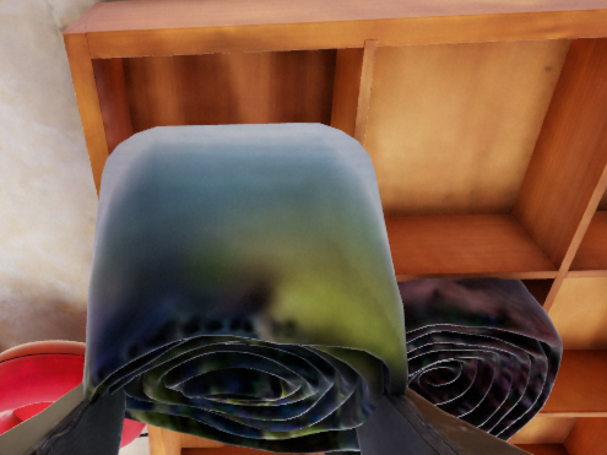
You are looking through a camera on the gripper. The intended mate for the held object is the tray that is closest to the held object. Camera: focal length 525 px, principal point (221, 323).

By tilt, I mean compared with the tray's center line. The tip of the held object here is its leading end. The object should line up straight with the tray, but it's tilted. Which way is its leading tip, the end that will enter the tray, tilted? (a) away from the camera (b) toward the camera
b
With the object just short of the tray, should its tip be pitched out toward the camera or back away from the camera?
Back away from the camera
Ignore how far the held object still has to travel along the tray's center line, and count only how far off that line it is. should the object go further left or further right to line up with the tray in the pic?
further left
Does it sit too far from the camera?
Yes.
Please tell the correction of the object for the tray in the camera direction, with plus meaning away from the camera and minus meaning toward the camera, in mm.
-3.9 mm
